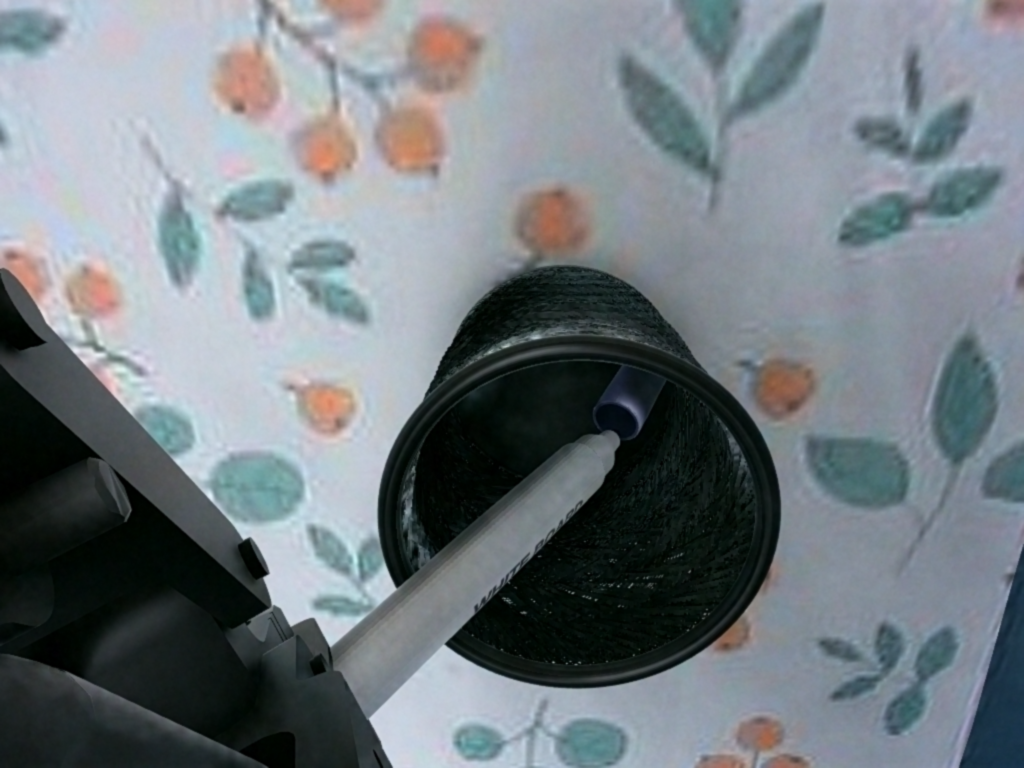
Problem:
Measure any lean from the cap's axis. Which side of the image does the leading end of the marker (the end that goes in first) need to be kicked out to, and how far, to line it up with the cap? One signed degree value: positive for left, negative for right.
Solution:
10°

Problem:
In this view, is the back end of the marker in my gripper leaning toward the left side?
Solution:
Yes

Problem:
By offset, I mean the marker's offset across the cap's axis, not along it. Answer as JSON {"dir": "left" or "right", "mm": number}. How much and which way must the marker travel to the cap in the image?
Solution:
{"dir": "left", "mm": 2}

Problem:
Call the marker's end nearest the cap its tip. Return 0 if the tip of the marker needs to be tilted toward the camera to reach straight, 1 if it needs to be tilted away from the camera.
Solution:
0

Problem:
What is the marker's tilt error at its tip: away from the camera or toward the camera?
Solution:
The tip is off by 13° away from the camera.
